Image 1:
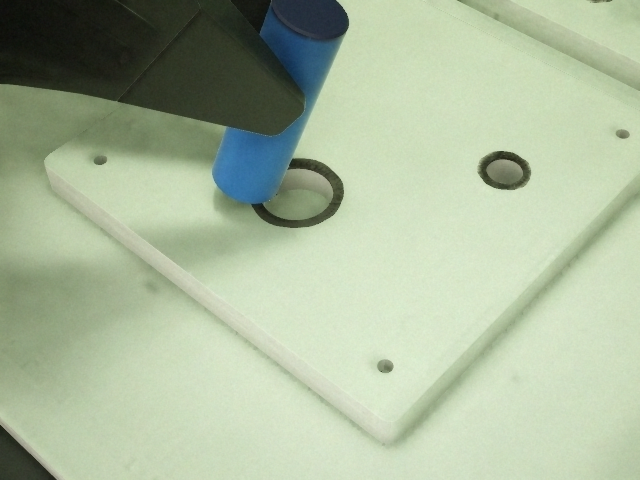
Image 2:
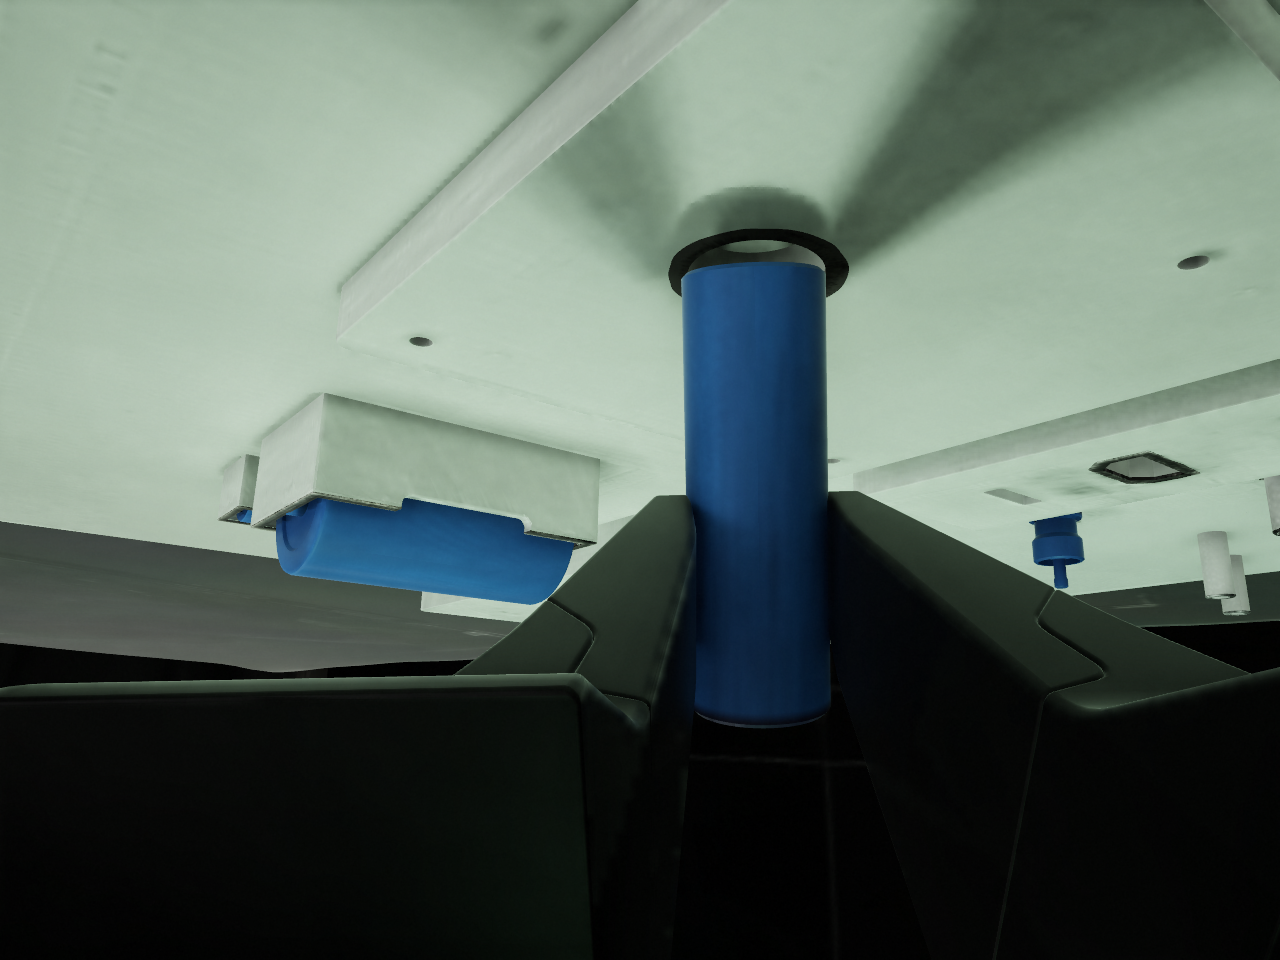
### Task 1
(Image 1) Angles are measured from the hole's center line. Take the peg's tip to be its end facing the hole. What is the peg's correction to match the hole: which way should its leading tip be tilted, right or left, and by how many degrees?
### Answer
Right, 20 degrees

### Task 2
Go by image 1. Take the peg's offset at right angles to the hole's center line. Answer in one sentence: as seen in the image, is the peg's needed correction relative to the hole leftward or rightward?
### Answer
Its needed correction is rightward.

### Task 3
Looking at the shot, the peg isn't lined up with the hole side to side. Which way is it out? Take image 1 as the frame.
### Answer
Left
